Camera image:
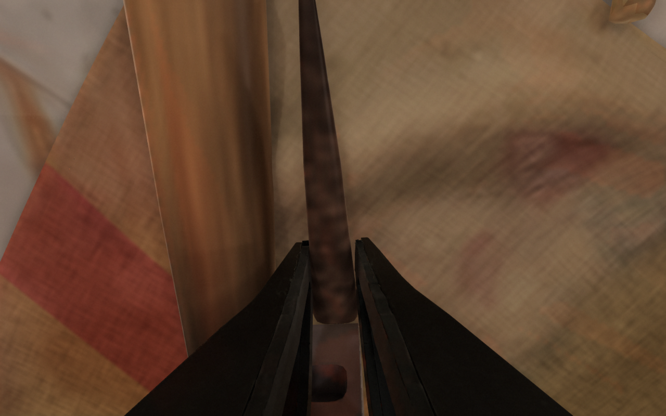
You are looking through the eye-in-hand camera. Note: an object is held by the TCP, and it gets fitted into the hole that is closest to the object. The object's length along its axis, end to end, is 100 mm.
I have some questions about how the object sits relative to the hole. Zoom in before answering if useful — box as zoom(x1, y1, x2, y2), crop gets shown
zoom(190, 86, 520, 416)
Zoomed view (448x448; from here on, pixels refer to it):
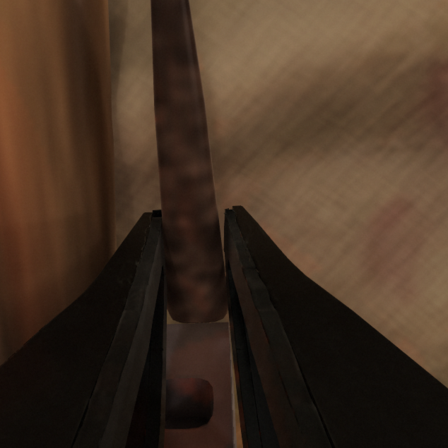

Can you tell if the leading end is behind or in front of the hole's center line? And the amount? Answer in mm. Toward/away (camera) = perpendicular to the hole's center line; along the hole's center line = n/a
2.0 mm in front

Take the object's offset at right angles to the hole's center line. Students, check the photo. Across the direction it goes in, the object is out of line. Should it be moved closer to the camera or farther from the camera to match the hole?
Farther

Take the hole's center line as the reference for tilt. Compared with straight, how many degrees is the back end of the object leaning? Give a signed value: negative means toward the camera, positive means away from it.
-8°

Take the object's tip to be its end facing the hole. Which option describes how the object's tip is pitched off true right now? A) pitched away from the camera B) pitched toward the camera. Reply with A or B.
A
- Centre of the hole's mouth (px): (181, 401)
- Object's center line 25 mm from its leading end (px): (191, 224)
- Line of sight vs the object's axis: 48°
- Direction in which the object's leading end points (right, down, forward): [0.08, 0.92, 0.37]
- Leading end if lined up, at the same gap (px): (169, 302)
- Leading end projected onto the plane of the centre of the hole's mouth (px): (208, 403)
